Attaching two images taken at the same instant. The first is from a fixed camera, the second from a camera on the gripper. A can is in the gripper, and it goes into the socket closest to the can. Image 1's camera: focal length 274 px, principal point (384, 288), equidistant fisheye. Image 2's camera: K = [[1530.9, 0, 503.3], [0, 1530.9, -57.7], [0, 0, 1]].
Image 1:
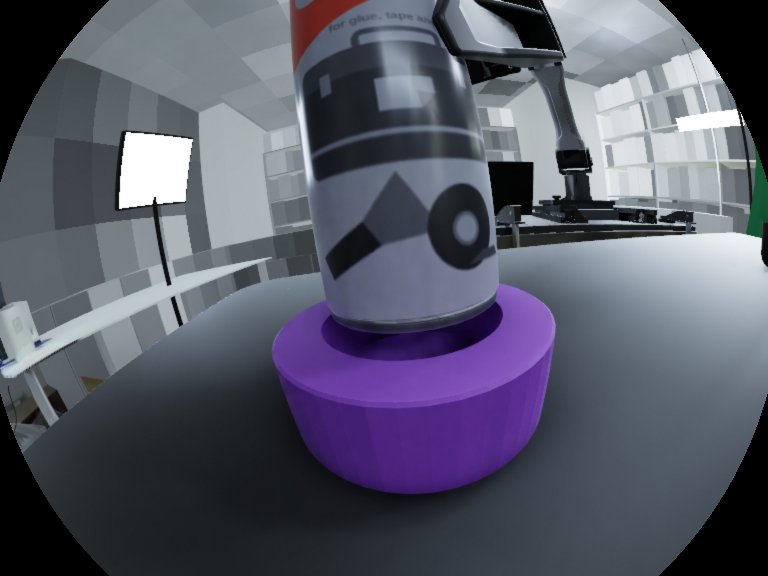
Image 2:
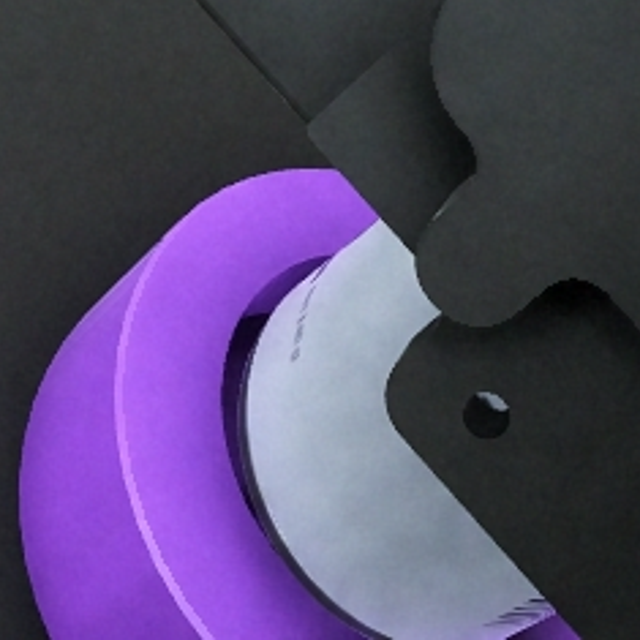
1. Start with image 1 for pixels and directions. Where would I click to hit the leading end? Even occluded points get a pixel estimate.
(413, 298)

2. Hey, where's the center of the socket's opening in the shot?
(411, 313)

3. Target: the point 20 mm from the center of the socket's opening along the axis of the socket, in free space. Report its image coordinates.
(403, 246)

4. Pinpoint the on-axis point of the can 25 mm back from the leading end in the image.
(402, 217)

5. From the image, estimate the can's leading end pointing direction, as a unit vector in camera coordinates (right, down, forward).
[0.15, 0.96, 0.25]

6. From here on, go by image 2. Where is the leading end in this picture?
(402, 453)

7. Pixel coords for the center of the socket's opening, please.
(395, 431)

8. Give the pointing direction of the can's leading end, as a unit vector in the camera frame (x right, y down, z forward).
[-0.61, 0.57, 0.55]

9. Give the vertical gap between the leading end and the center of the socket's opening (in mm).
3.0

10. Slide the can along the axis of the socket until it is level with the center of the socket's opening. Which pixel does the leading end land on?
(389, 462)

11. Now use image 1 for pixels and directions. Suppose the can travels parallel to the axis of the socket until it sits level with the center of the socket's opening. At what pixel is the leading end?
(414, 307)

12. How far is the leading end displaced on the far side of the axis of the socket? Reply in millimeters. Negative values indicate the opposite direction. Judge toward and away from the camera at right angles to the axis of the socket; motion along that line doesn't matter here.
4.6

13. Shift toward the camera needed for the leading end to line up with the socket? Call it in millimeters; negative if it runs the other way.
4.6

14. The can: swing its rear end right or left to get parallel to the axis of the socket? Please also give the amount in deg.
1 degree right

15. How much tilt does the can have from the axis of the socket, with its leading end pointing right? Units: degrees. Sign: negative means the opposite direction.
1

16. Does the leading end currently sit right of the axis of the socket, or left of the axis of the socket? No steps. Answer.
right

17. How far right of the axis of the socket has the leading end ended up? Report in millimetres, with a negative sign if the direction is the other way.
1.3

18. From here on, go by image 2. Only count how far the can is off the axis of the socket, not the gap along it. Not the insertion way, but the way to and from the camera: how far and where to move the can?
3.8 mm farther from the camera

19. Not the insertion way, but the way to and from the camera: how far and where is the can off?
3.8 mm too close to the camera

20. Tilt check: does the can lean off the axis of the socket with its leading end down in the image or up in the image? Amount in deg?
1 degree up

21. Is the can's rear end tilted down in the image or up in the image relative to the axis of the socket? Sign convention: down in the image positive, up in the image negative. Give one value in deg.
1

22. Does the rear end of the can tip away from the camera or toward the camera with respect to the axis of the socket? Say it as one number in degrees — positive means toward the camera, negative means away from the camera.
-1

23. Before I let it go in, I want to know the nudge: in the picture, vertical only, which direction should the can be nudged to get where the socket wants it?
Up

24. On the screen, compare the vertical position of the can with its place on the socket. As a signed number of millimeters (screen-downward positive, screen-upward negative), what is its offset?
+2.9 mm
